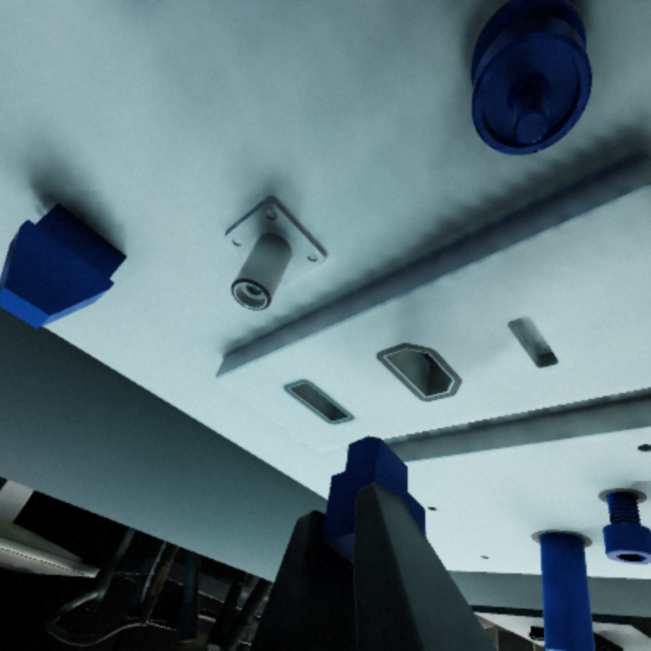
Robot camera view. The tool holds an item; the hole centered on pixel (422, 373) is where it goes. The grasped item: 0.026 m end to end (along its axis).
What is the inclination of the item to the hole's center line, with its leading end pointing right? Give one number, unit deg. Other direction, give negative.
-7

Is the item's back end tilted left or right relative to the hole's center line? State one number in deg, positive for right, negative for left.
7

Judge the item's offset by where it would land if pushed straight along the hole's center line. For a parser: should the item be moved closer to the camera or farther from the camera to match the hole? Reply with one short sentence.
It should be moved closer to the camera.

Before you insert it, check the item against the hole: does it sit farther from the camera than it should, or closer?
Farther

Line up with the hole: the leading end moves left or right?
right

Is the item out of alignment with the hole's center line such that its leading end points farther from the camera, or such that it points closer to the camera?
farther

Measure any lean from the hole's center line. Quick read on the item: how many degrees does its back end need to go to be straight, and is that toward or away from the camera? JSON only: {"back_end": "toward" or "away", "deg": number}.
{"back_end": "away", "deg": 14}
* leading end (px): (380, 458)
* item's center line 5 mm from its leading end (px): (380, 474)
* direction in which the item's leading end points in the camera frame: [0.10, -0.63, 0.77]

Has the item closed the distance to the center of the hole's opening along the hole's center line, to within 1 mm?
no
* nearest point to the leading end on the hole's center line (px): (413, 439)
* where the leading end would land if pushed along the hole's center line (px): (392, 395)
